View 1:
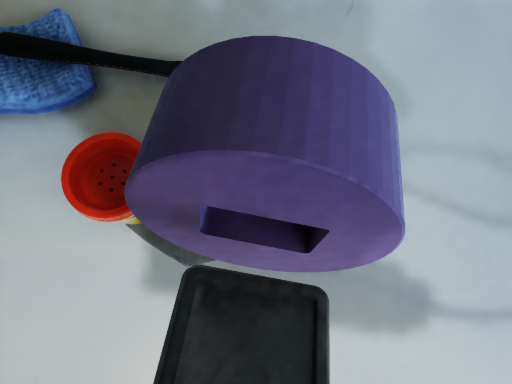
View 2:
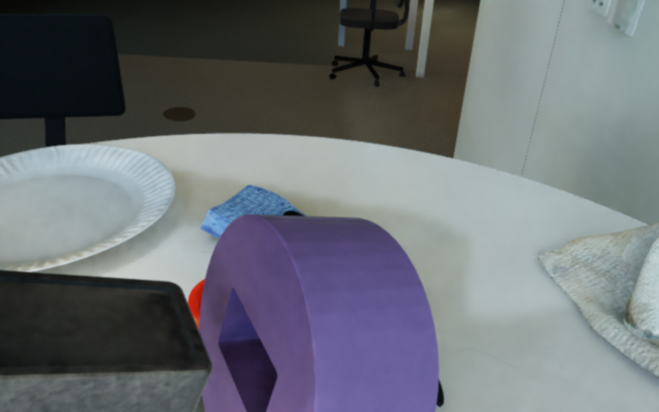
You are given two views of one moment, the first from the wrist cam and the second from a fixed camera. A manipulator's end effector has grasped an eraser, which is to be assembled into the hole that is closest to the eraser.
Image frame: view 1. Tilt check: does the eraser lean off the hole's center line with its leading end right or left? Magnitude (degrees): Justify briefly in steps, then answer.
Leading end at (252, 288)
30 mm back along its center line: (240, 378)
If it were straight, that would be at (238, 379)
The difference has a component of 1.5 px right
At about 3.07 px/mm, that's 1.5 / 3.07 = 0.5 mm
Its tail end leans asin(0.5 / 30) = 1° that way, so its leading end points left
=> 1 deg left
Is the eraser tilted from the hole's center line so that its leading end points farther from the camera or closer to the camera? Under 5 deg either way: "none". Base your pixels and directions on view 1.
farther
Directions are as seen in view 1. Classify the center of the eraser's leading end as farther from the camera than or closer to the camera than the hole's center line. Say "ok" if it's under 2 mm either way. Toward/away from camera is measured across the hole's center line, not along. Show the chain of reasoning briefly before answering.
View 1: leading end at (252, 288), hole at (259, 231)
View 2: leading end at (184, 353), hole at (244, 357)
Let g be the gap along the axis, d the offset away from view 1's camera, and s the offset to the right in view 1
s ≈ 0.6 mm
In view 1 it looks 21.0 mm out along the axis: 0.93 g + 0.37 d = 21.0
In view 2 it looks -3.5 mm across the axis (down is positive): 0.77 d + 0.64 s = -3.5
Solving: g = 24.6 mm, d = -5.0 mm
=> closer
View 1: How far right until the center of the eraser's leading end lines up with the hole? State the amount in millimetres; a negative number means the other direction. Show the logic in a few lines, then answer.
Leading end at (252, 288), hole at (259, 231)
Gap along the axis ≈ 24.7 mm
Pushed straight in, it lands at (261, 227)
Its miss has a component of 1.4 px right
Scale that way ≈ 2.41 px/mm
Offset = 1.4 / 2.41 = 0.6 mm
=> -0.6
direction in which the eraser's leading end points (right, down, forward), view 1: [0.13, -0.80, 0.59]
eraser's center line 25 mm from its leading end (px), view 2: (114, 354)
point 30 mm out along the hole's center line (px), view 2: (168, 365)
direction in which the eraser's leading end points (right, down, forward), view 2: [0.81, 0.14, 0.58]
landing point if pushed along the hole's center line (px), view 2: (247, 347)
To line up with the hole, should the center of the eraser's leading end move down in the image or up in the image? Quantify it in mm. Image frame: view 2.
3.5 mm down
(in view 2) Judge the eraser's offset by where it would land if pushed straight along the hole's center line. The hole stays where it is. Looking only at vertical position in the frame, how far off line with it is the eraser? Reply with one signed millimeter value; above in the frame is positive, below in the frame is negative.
+3.5 mm
